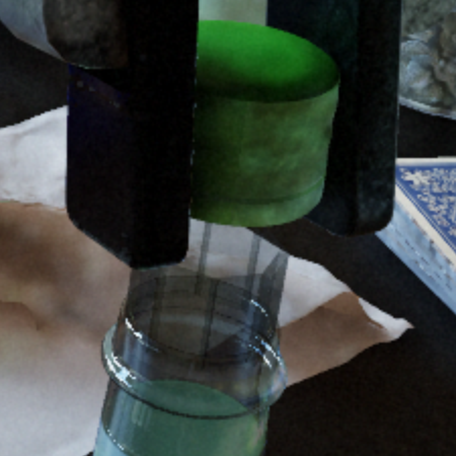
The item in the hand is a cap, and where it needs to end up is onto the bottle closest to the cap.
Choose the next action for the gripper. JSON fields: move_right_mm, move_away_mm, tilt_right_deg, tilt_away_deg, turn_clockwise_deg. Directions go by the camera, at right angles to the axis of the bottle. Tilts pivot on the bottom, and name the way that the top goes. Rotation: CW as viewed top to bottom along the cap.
{"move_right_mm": -0.2, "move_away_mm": -0.1, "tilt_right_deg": 1, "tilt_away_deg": 1, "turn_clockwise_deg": 0}
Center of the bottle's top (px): [212, 244]
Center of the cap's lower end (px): [224, 179]
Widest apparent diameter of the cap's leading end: 196 px
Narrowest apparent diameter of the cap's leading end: 88 px
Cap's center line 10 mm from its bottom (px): [234, 111]
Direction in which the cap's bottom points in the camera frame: [-0.10, 0.93, 0.36]
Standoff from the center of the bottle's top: 0.98 cm
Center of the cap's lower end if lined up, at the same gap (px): [223, 179]
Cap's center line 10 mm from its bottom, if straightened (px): [235, 110]
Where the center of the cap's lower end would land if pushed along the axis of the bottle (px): [214, 243]
